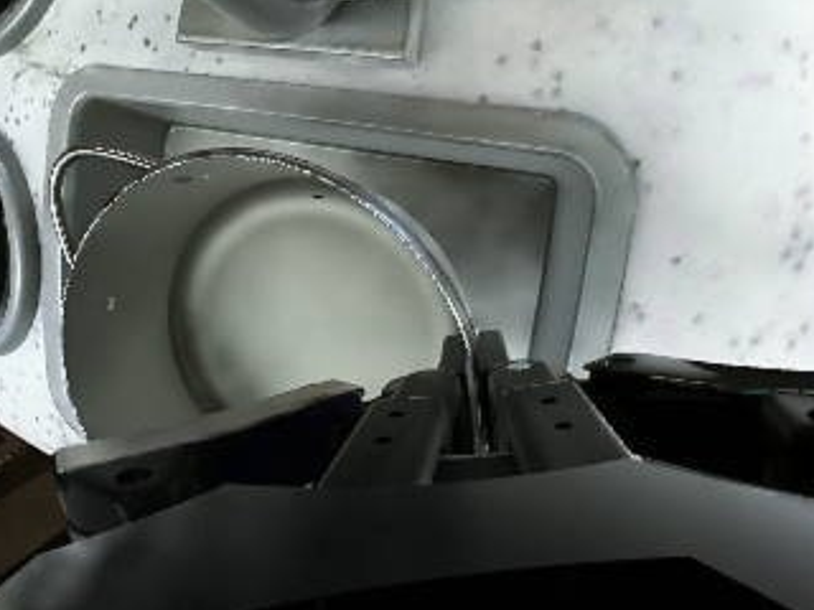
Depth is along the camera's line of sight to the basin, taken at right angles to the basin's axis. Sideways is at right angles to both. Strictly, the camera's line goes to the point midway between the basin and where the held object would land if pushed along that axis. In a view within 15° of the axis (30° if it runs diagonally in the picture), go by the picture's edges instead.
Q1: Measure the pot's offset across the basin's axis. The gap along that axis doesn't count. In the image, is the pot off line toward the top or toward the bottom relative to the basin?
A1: Toward the bottom

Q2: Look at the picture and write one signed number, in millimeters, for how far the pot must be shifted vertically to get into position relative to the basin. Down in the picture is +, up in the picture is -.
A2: -14 mm

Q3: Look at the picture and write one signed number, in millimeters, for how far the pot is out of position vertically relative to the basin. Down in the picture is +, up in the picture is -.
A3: +14 mm

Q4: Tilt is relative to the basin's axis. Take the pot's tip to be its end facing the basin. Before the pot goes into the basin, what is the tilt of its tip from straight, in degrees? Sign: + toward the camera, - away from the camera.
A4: -3.5°

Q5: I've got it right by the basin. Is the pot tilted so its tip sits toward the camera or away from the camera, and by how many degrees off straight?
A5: Tip away from the camera, 3.5°

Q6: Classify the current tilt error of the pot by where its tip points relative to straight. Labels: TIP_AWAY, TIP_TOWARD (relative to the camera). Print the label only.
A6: TIP_AWAY

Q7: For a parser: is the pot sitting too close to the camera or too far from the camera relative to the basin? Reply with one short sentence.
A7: It is too close to the camera.
